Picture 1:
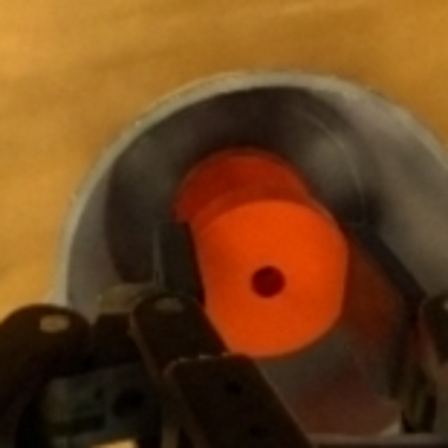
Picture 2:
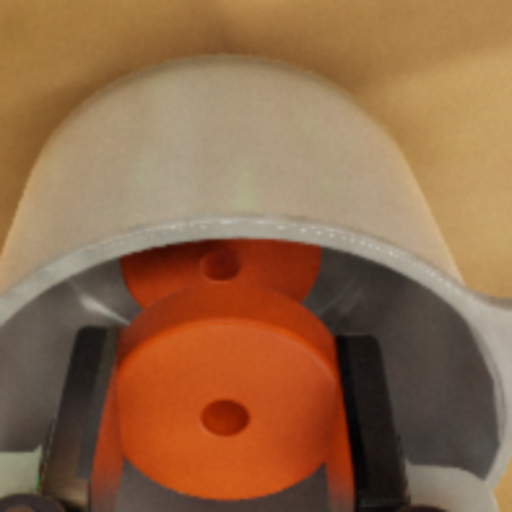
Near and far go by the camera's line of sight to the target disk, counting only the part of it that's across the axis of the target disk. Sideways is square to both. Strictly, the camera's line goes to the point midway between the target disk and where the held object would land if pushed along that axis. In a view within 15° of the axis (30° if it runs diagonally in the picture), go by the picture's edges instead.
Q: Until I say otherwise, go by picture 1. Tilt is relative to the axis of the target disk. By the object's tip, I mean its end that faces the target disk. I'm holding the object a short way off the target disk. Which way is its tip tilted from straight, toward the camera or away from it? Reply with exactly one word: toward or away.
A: toward

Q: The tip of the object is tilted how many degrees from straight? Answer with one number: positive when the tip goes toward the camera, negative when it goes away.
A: +7°
